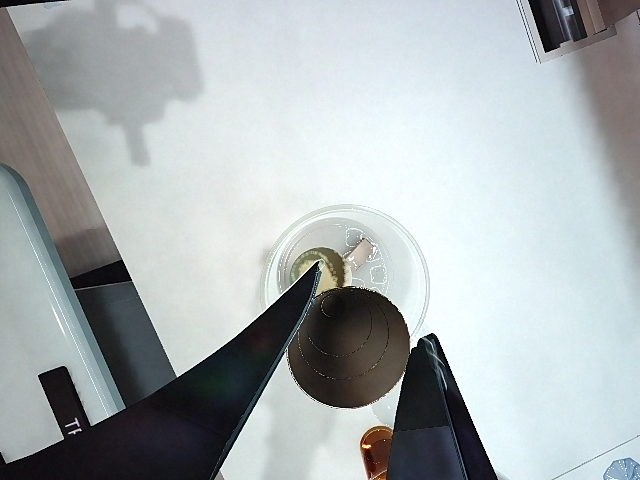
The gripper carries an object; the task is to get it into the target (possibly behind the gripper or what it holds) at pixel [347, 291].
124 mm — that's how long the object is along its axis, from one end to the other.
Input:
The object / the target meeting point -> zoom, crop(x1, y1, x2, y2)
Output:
crop(180, 70, 540, 430)
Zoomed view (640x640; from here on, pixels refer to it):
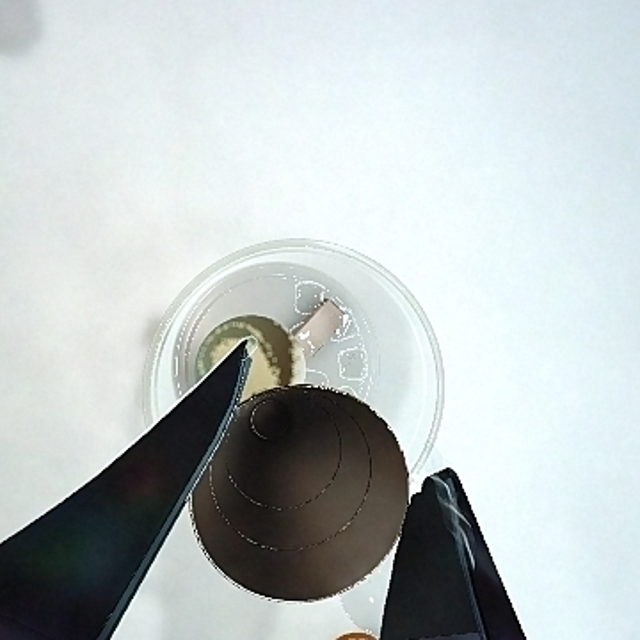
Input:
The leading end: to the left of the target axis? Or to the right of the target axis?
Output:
Left
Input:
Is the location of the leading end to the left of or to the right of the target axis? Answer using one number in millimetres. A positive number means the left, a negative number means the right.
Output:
25
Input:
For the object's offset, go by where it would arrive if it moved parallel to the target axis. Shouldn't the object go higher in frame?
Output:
No
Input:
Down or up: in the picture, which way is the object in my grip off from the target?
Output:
up
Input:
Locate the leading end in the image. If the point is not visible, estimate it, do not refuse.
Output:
x=250, y=370
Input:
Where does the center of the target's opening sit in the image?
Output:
x=298, y=392
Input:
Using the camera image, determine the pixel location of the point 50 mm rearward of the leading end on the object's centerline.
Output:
x=261, y=397
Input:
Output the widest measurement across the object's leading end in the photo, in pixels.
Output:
112 px
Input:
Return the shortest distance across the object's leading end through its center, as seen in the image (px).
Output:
109 px
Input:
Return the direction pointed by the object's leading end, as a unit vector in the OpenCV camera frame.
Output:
[-0.08, -0.05, 1.00]
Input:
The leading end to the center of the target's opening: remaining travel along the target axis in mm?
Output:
Hard to tell at this size: roughly 0 to 24 mm. A closer look would help.
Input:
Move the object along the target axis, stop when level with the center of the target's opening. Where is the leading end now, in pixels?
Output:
x=248, y=367
